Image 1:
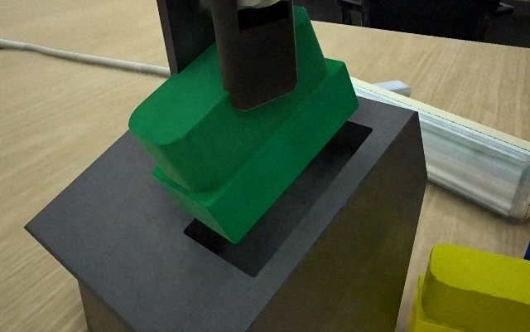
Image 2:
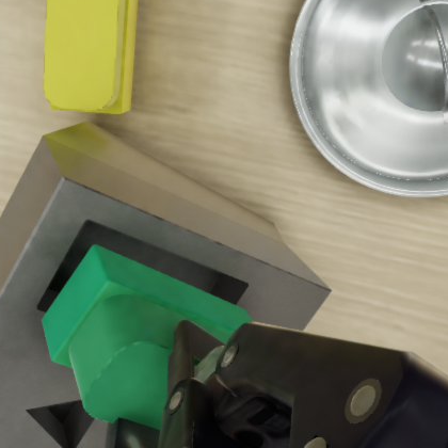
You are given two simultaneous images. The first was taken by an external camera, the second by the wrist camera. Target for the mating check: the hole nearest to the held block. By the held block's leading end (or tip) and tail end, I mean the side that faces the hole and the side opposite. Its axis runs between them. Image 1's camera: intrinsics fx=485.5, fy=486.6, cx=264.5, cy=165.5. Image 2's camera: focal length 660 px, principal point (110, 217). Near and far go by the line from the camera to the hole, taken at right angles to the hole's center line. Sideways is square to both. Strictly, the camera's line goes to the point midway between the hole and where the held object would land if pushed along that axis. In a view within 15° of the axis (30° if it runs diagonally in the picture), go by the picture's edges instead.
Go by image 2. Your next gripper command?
Swing the held block's tail end 2 degrees right and 3 degrees towards the camera, pivoting on its leading end. Turn it 3 degrees counterclockwise, as seen from its tail end. Move the held block 2.8 mm right. Then slide it straight in.
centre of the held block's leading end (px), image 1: (269, 156)
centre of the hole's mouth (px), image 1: (278, 180)
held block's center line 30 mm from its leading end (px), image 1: (231, 88)
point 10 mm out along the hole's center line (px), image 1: (269, 161)
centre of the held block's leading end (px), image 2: (147, 315)
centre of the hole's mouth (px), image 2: (147, 295)
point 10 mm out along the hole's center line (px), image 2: (156, 312)
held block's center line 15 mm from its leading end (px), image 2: (162, 345)
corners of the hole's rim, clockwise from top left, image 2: (86, 218), (250, 283), (198, 361), (35, 309)
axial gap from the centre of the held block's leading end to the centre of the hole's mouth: 9.6 mm
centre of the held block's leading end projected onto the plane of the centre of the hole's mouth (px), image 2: (139, 298)
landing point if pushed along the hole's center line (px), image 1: (278, 174)

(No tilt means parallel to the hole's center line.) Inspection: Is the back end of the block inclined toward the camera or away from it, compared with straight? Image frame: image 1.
The back end is inclined 2° away from the camera.

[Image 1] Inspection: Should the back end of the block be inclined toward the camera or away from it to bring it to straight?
The back end should be inclined 2° toward the camera.
